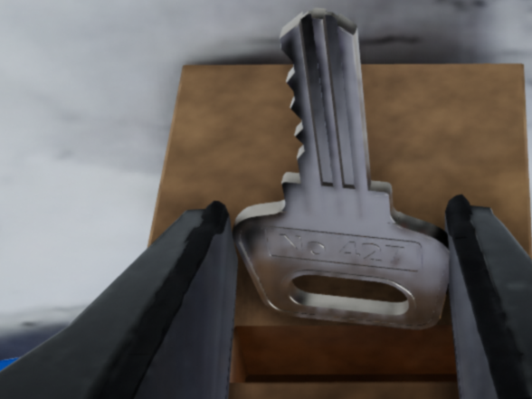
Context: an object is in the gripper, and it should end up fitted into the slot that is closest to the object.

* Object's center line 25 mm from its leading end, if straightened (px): x=336, y=194
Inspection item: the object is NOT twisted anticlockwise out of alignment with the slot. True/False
True
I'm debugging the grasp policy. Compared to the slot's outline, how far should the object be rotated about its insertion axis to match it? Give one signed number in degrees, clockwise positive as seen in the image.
-8°
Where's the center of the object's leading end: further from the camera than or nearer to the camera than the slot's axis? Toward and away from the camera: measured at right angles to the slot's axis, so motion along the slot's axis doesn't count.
Further
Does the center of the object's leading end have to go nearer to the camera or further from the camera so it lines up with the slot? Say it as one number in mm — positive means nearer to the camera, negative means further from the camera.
4.0
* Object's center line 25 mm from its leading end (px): x=337, y=190
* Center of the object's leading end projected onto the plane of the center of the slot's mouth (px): x=354, y=325
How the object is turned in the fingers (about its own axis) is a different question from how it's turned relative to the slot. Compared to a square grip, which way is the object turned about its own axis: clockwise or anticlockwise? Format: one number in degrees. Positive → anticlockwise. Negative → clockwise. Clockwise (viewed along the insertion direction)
-11
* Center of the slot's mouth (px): x=354, y=353
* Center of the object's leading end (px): x=352, y=317
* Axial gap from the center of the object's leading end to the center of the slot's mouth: 1.9 mm
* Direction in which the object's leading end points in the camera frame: [0.00, 0.67, 0.75]
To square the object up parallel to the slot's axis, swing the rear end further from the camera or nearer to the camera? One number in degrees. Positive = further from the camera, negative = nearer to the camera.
-1
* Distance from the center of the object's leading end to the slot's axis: 4.0 mm
